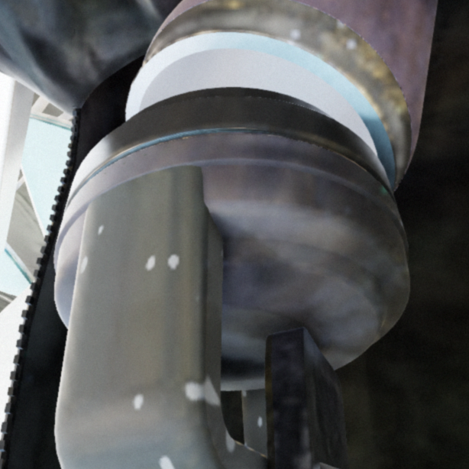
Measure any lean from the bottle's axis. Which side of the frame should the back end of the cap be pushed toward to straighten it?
Left

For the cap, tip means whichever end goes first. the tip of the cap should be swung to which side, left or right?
right
